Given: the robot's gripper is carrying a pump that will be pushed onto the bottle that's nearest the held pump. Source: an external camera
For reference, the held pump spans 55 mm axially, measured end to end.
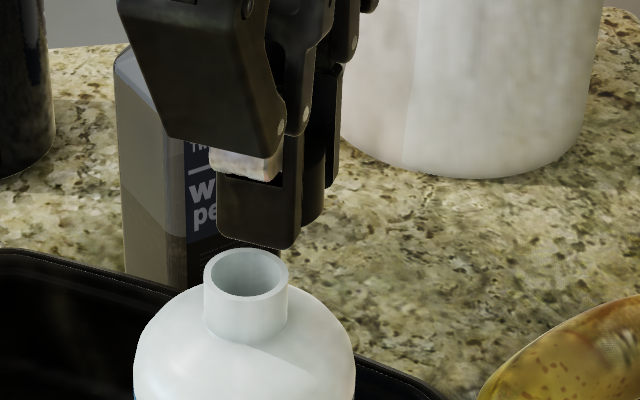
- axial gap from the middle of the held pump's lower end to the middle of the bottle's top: 1.91 cm
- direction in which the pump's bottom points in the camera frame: [-0.02, 0.82, 0.57]

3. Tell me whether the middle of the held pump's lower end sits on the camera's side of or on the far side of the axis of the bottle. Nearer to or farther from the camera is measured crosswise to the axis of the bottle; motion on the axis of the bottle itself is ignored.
far side

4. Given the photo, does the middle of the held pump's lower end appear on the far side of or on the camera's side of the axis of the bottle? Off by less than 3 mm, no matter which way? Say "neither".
far side
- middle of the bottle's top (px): [246, 273]
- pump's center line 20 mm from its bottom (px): [275, 143]
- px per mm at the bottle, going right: 3.5
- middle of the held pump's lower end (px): [274, 204]
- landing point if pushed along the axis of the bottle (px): [273, 257]
